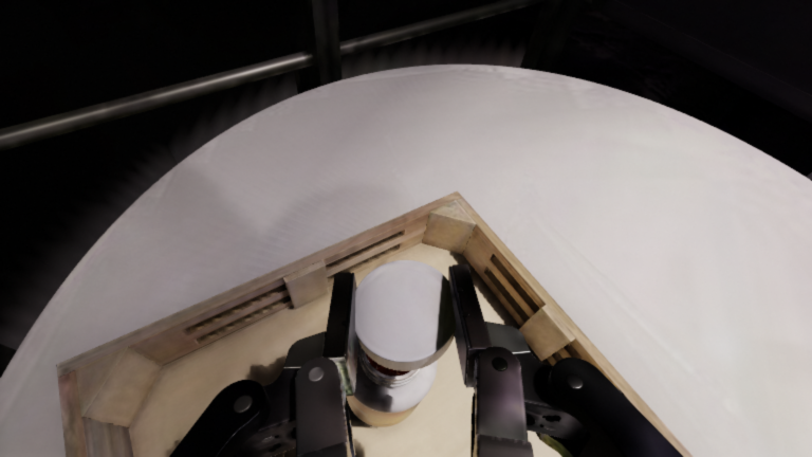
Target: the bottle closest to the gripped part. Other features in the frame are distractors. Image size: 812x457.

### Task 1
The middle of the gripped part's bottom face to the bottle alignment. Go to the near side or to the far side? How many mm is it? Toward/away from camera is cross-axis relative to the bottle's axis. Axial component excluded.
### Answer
Far side, 6.5 mm
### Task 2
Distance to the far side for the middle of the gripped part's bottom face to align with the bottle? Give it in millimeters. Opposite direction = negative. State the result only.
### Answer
6.5
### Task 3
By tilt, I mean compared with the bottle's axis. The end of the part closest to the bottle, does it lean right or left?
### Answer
It leans right.
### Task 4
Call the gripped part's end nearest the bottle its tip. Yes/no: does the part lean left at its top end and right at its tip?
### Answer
yes
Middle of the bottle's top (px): (394, 345)
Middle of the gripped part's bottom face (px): (405, 317)
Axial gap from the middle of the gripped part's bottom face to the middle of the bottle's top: 55.3 mm
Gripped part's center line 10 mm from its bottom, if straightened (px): (408, 307)
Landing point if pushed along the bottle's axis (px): (393, 358)
